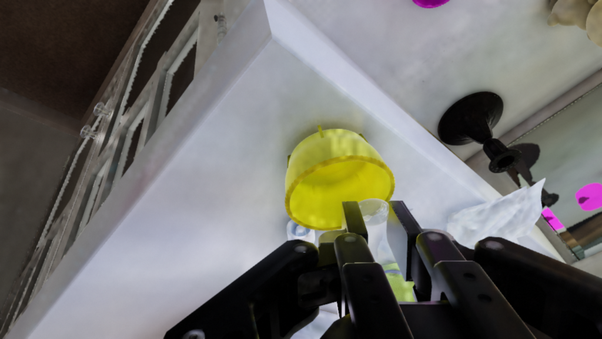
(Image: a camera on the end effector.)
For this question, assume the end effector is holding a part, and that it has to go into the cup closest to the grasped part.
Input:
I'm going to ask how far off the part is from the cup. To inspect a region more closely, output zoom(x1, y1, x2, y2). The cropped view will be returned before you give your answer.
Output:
zoom(220, 69, 490, 339)
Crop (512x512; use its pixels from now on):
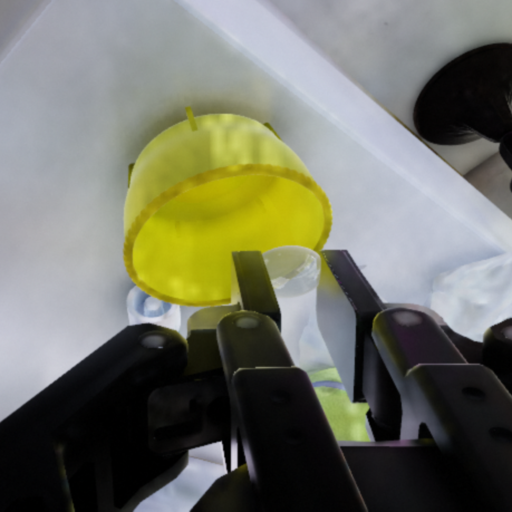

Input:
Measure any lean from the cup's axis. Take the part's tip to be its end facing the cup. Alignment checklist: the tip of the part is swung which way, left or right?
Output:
right
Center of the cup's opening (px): (229, 246)
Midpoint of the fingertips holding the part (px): (286, 286)
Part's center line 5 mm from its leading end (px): (288, 279)
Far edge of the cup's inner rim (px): (249, 295)
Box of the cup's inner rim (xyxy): [133, 175, 324, 302]
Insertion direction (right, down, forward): [-0.16, -0.71, 0.69]
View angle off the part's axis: 56.4°
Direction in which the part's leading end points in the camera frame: [0.00, -0.76, 0.65]
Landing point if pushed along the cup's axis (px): (274, 232)
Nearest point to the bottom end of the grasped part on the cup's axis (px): (239, 277)
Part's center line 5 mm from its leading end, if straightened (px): (292, 278)
